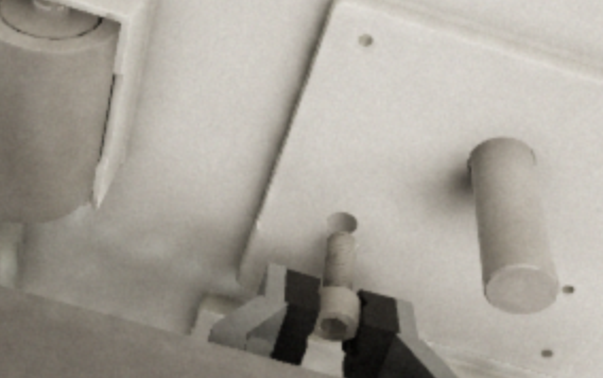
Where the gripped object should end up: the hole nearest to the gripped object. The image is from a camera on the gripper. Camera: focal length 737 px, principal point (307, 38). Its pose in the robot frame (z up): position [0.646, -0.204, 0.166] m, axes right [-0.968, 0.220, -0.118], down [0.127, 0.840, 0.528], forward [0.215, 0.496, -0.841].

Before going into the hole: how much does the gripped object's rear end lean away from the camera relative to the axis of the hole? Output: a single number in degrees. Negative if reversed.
1.6

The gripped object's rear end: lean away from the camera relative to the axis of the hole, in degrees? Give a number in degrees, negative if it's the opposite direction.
1.6

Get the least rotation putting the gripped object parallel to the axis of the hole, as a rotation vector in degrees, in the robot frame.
[2, 0, 0]
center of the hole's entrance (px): (341, 223)
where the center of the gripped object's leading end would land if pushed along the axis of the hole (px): (342, 233)
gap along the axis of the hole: 2.9 mm
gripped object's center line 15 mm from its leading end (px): (337, 284)
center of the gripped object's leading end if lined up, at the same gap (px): (341, 231)
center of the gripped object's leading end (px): (341, 241)

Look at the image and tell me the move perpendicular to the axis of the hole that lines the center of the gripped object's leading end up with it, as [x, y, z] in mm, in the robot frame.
[-0.5, -3.9, 0.0]

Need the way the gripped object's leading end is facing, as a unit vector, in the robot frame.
[0.00, -0.03, -1.00]
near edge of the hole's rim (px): (343, 212)

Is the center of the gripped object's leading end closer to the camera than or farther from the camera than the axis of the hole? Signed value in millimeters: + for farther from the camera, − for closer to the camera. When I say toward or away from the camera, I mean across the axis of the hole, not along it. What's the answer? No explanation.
3.9

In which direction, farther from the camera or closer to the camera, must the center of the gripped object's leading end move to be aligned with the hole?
closer
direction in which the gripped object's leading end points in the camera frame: [0.11, -0.55, 0.83]
